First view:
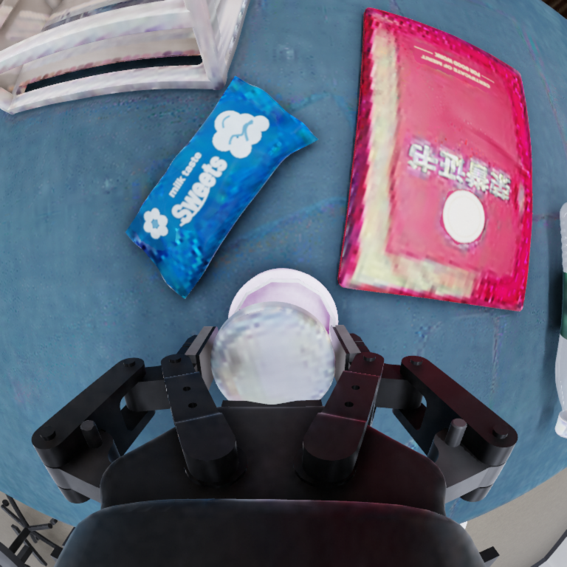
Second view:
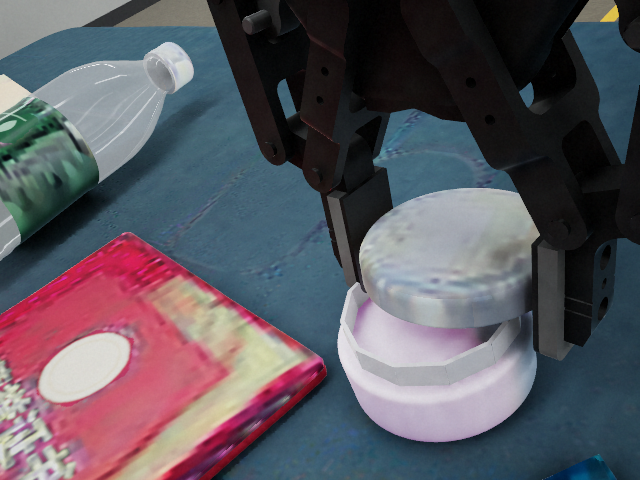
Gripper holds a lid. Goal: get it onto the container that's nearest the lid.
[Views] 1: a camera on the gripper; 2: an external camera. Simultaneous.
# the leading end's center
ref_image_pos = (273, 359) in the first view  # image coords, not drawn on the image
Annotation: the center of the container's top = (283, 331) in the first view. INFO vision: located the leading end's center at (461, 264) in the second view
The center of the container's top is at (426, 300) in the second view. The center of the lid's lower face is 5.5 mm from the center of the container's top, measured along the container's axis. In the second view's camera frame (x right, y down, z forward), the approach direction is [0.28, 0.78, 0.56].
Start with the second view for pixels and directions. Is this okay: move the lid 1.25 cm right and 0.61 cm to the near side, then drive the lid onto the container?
No. That move goes the wrong way. Tilt the lid's tail end 5° left and 4° to the near side, pivoting on its leading end. Shift the lid 1.25 cm left and 0.61 cm to the near side. Then slide it straight on.
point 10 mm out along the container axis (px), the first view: (284, 337)
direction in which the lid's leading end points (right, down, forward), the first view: [-0.03, -0.22, 0.97]
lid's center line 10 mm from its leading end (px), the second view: (458, 236)
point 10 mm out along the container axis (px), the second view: (420, 275)
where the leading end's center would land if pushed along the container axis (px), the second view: (464, 278)
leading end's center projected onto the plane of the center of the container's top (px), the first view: (273, 355)

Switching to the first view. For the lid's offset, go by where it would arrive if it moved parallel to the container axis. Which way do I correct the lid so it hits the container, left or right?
right

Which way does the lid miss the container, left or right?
left
